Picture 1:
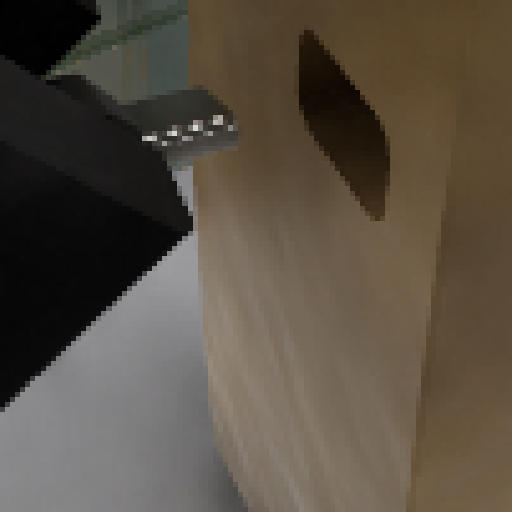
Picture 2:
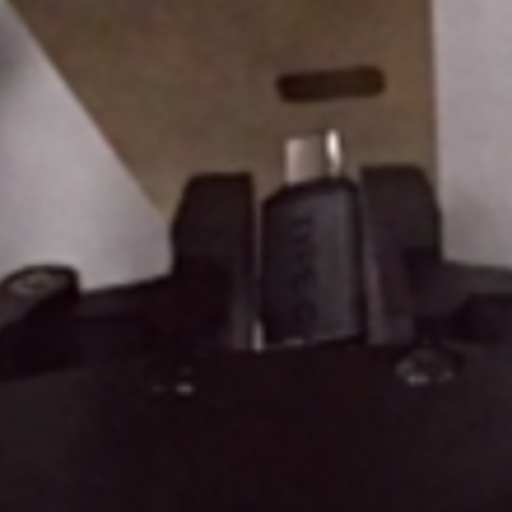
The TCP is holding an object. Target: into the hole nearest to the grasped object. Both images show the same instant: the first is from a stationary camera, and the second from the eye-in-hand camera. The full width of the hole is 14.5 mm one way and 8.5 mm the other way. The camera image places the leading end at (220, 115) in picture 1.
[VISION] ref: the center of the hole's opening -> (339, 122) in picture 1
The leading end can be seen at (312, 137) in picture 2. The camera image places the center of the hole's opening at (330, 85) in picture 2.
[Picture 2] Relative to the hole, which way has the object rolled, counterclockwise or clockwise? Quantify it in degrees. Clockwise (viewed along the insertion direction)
19 degrees counterclockwise

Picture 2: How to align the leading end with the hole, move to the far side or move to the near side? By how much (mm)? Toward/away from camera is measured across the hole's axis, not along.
0.6 mm to the far side

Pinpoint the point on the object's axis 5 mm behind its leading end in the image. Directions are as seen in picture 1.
(150, 132)

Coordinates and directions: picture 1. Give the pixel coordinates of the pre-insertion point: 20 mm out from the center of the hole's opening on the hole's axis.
(54, 194)

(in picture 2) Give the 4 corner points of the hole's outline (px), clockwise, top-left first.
(271, 75), (383, 64), (387, 95), (281, 105)

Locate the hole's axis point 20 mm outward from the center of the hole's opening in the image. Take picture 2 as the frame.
(338, 230)

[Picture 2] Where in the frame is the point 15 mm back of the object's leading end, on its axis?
(316, 251)

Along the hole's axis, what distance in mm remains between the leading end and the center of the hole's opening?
7.7 mm

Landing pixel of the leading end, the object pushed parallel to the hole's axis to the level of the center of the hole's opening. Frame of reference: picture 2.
(310, 84)

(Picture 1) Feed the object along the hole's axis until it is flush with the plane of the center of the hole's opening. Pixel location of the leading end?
(324, 90)

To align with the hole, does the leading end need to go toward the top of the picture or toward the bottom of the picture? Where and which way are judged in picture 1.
Down

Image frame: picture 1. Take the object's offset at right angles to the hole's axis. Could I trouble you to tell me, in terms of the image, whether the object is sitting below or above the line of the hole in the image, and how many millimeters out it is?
Above, 2.4 mm
